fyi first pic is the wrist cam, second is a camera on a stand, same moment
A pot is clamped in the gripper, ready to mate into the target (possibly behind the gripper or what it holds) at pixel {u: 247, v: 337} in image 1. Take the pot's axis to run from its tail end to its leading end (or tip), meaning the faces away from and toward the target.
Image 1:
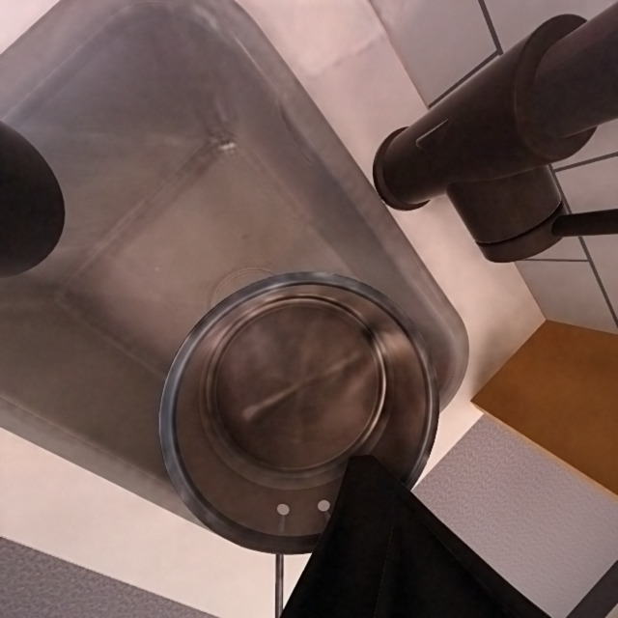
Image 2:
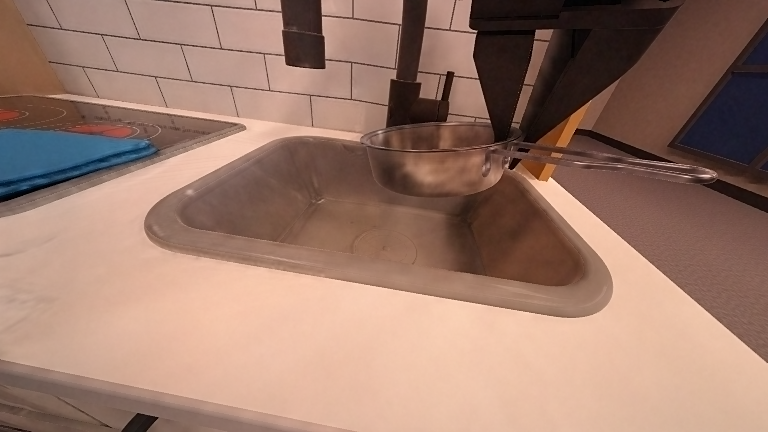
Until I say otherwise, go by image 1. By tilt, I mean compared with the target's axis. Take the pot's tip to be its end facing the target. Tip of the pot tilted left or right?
Right
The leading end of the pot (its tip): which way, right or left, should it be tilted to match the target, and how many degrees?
Left, 2°
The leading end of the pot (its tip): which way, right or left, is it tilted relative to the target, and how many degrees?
Right, 2°
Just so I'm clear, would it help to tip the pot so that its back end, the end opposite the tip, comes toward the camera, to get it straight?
No
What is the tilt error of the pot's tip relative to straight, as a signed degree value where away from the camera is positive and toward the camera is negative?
+11°
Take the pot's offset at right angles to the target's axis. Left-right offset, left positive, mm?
-16.8 mm
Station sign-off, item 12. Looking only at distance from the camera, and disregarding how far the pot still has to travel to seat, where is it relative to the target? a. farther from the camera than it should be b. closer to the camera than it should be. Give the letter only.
a
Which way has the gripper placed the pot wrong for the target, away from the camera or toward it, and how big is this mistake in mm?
Away from the camera, 27.6 mm.
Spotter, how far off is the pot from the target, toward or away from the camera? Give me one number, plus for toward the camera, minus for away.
-27.6 mm
